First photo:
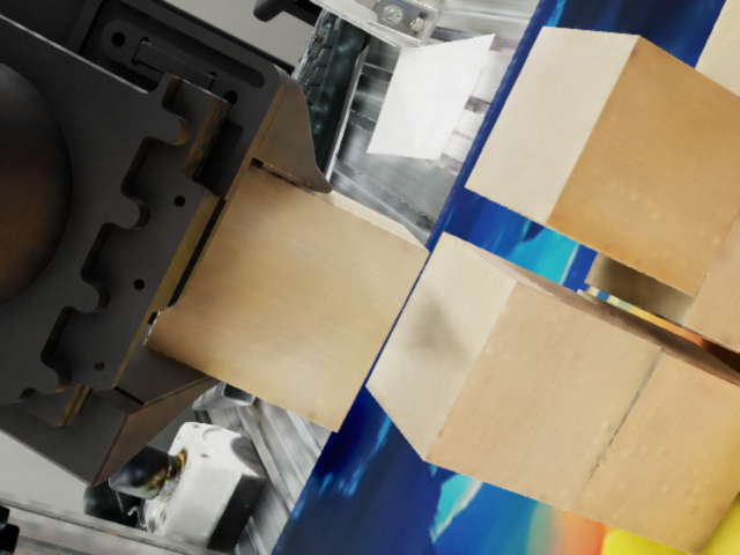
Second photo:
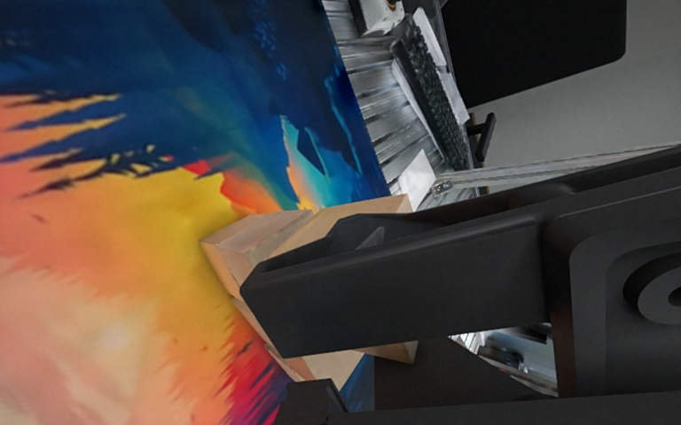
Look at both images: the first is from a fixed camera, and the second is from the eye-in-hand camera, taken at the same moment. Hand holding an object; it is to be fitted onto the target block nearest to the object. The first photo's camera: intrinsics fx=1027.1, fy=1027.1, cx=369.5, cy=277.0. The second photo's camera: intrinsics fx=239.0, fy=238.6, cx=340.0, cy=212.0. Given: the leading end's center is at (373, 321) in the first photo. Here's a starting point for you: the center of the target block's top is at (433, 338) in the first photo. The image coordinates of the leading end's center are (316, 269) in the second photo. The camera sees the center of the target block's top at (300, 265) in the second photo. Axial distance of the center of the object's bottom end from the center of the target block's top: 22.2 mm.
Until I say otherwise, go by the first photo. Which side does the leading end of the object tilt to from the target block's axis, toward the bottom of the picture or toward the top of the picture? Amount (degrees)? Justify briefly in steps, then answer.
Leading end at (373, 321)
50 mm back along its center line: (225, 250)
If it were straight, that would be at (226, 262)
The difference has a component of 10.2 px toward the top of the picture
At about 3.41 px/mm, that's 10.2 / 3.41 = 3.0 mm
Its tail end leans asin(3.0 / 50) = 3° that way, so its leading end points toward the bottom of the picture
Final answer: Down, 3°
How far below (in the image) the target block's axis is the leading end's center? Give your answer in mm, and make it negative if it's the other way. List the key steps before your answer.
Leading end at (373, 321), target block at (433, 338)
Gap along the axis ≈ 22.2 mm
Pushed straight on, it lands at (432, 345)
Its miss has a component of 6.9 px toward the bottom of the picture
Scale that way ≈ 3.16 px/mm
Offset = 6.9 / 3.16 = 2.2 mm
Final answer: 2.2
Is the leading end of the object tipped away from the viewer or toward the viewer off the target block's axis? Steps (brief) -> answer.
If it were straight, the object would be seen about 65° from end-on
It's seen about 79° from end-on
Its tail end leans 79 - 65 = 14° away from the viewer, so its leading end points toward the viewer
Final answer: Toward
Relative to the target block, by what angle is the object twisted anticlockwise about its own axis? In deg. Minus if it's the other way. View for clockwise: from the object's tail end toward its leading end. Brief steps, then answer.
Across its leading end, its midline runs from (331, 403) to (416, 237)
Matched to the target block, that would run from (331, 402) to (416, 238)
So it's rolled about 1° anticlockwise
Final answer: 1
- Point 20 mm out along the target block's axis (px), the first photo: (380, 316)
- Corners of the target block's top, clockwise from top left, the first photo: (442, 229), (517, 280), (422, 462), (363, 386)
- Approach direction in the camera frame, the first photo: [0.84, 0.36, 0.40]
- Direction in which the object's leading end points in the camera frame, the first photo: [0.89, 0.43, 0.17]
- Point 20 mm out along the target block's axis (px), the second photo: (317, 269)
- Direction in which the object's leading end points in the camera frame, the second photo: [-0.82, 0.13, 0.56]
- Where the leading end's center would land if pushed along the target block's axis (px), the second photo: (297, 264)
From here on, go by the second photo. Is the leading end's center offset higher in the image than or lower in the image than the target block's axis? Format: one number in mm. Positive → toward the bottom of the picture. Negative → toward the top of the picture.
-0.3
